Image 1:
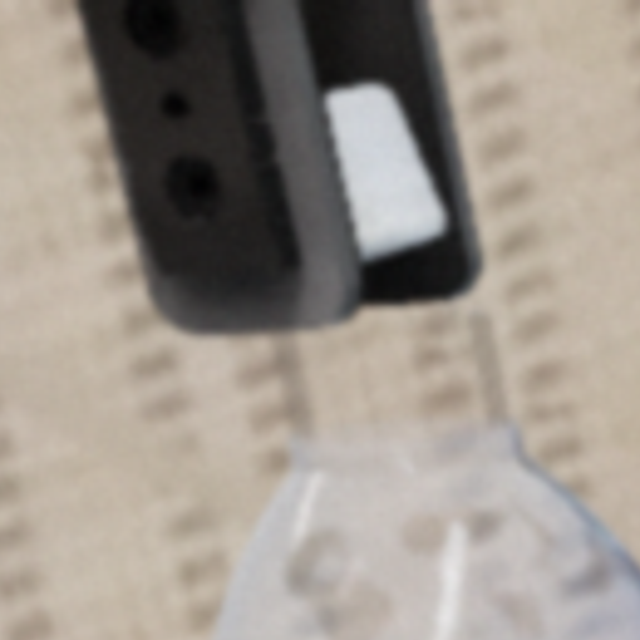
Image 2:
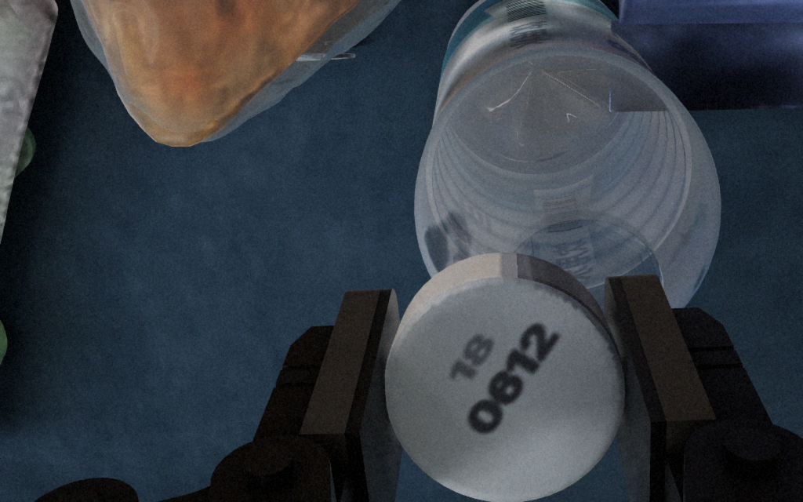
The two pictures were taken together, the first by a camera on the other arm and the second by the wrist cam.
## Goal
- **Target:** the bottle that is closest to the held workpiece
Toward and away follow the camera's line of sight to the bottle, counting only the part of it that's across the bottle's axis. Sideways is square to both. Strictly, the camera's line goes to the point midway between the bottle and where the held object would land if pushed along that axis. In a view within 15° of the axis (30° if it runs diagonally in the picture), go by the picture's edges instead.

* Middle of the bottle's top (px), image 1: [380, 316]
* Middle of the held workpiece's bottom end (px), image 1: [320, 270]
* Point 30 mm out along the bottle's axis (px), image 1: [321, 30]
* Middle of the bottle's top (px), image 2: [588, 334]
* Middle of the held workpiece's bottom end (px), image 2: [503, 354]
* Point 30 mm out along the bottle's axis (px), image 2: [614, 467]
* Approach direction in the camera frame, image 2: [0.08, -0.44, 0.90]
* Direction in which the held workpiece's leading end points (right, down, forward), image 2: [0.11, -0.21, 0.97]
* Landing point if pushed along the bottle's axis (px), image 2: [502, 333]
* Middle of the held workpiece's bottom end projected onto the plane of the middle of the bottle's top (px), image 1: [332, 326]
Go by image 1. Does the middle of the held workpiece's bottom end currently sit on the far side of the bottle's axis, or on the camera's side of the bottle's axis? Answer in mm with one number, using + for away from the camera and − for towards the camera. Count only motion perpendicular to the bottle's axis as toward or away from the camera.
-11
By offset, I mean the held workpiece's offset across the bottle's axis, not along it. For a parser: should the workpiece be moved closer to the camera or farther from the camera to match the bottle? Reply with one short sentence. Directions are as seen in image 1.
It should be moved farther from the camera.
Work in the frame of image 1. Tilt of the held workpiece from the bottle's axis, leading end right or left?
Right
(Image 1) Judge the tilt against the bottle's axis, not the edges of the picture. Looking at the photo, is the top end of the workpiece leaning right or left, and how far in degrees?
Left, 13°
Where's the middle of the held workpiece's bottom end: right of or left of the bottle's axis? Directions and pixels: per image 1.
Left
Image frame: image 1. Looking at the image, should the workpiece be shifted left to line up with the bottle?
No
